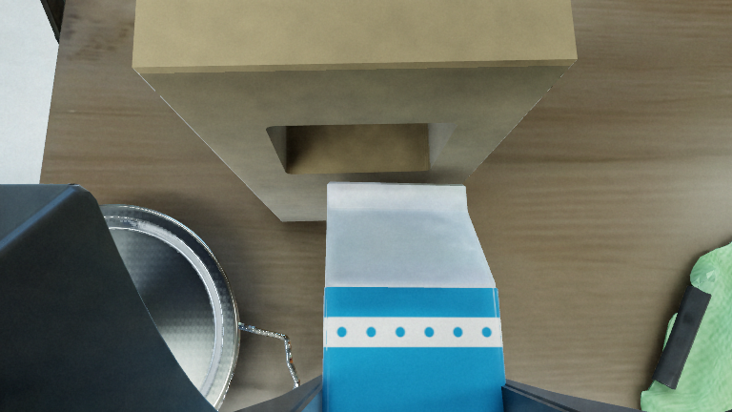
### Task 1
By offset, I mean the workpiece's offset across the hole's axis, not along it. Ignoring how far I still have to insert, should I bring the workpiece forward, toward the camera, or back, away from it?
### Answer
I should bring it forward.

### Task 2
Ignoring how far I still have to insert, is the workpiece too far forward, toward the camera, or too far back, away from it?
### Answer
It's too far back.

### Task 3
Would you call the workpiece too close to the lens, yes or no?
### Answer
No

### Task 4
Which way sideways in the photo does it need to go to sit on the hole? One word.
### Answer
left

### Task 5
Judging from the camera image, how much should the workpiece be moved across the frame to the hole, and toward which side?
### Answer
9 mm toward the left

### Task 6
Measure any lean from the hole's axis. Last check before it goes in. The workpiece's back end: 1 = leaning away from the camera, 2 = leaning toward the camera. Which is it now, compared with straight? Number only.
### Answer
2

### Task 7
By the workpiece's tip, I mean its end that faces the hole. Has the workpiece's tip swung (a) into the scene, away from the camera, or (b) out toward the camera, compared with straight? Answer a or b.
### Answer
a

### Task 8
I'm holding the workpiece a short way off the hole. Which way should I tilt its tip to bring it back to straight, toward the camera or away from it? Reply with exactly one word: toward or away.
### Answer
toward
